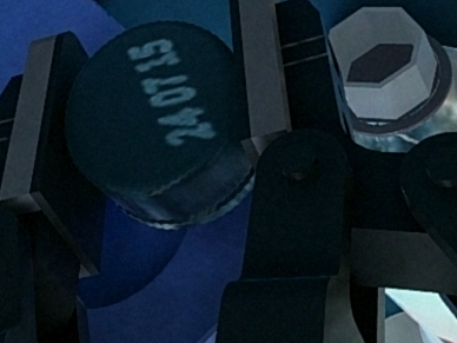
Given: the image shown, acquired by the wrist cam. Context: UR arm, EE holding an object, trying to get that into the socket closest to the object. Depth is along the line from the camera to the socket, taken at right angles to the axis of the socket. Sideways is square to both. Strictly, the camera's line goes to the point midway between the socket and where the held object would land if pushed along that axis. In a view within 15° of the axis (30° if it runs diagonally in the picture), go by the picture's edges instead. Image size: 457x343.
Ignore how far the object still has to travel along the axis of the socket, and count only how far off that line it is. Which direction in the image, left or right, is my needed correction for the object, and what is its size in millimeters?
Left, 19.3 mm

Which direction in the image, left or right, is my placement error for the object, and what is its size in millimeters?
Right, 19.3 mm

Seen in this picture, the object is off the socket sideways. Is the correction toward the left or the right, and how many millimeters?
Toward the left, 19.3 mm

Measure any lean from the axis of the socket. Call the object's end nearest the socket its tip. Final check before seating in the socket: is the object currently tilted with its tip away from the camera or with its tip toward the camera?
It is tilted with its tip 14.6° away from the camera.
